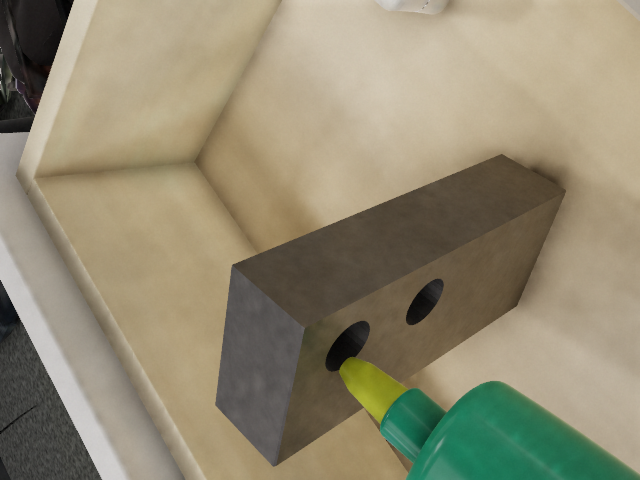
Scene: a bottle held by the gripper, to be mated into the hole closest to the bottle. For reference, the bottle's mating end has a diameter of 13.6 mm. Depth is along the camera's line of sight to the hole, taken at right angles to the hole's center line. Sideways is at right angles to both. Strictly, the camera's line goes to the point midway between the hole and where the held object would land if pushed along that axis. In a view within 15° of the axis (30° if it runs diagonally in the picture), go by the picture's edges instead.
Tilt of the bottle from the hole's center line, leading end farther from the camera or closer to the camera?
Closer

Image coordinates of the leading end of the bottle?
(345, 364)

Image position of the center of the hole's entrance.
(348, 346)

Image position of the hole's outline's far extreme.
(357, 354)

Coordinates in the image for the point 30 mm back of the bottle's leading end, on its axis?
(443, 448)

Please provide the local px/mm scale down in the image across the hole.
4.2

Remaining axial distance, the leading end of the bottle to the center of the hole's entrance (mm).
2.5 mm

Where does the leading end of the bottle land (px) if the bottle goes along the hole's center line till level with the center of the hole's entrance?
(338, 358)

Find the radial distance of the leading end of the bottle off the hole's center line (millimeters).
3.7 mm
